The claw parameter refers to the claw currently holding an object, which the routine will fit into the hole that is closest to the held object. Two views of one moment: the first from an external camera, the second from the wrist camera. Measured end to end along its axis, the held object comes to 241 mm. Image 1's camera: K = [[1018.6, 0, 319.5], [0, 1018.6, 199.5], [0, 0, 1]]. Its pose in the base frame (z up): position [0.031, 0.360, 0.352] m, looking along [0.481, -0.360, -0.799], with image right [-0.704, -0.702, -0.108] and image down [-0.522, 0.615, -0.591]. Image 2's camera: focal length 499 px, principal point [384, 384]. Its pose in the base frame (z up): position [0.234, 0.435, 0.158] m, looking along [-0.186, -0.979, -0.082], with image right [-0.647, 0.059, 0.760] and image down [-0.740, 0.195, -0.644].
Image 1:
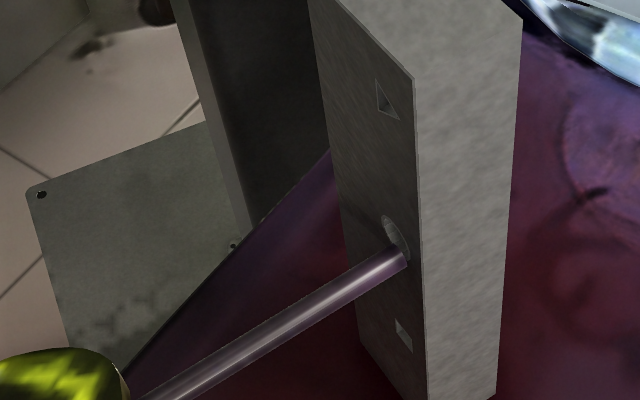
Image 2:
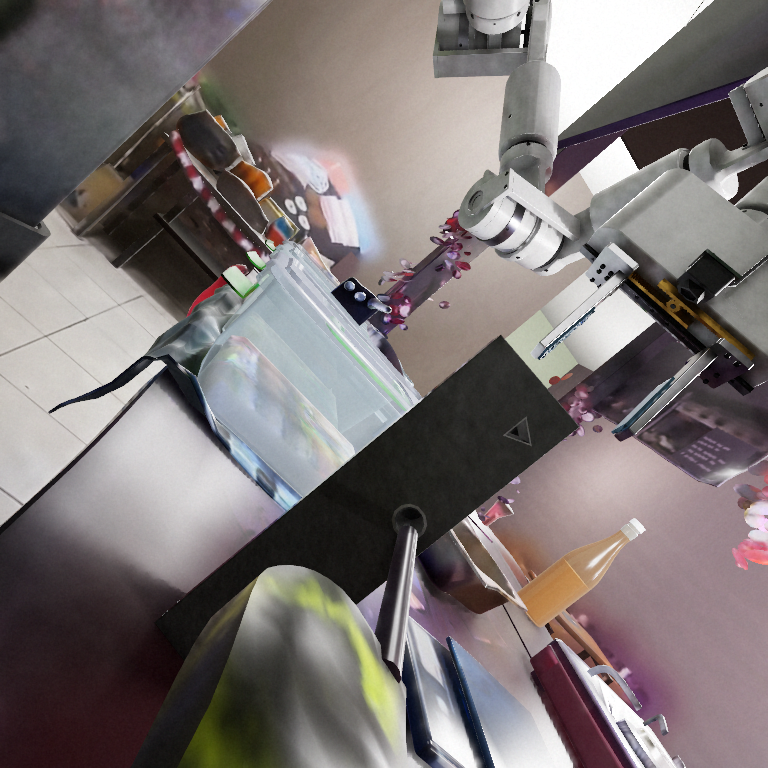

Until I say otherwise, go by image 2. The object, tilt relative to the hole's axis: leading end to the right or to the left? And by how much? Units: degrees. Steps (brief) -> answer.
Leading end at [407, 534]
50 mm back along its center line: [400, 594]
If it were straight, that would be at [399, 586]
The difference has a component of 1.6 px to the right
At about 3.32 px/mm, that's 1.6 / 3.32 = 0.5 mm
Its tail end leans asin(0.5 / 50) = 1° that way, so its leading end points to the left
Answer: 1° left
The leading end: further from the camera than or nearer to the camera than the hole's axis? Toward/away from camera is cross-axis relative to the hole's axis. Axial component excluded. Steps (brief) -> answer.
Image 2: leading end at [407, 534], hole at [409, 522]
Image 1: leading end at [399, 254], hole at [395, 237]
Let g be the gap along the axis, d the offset away from image 2's camera, and s the offset to the right in image 2
s ≈ 0.1 mm
In image 2 it looks 5.0 mm out along the axis: 0.28 g + 0.96 d = 5.0
In image 1 it looks 1.5 mm out along the axis: 0.96 g + 0.09 d - 0.27 s = 1.5
Solving: g = 1.1 mm, d = 4.9 mm
Answer: Further
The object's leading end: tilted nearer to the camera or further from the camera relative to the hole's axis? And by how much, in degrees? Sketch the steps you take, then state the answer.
If it were straight, the object would be seen about 18° from end-on
It's seen about 21° from end-on
Its tail end leans 21 - 18 = 3° further from the camera, so its leading end points nearer to the camera
Answer: 3° nearer
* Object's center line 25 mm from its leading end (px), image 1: [326, 302]
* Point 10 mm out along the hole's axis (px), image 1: [366, 255]
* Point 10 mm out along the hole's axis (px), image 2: [408, 529]
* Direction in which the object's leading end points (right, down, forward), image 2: [0.09, -0.06, 0.99]
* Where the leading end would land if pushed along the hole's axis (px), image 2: [407, 533]
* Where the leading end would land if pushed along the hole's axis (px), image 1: [402, 252]
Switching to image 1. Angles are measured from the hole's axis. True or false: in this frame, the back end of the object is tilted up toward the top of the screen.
False
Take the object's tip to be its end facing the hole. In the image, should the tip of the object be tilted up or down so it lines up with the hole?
down
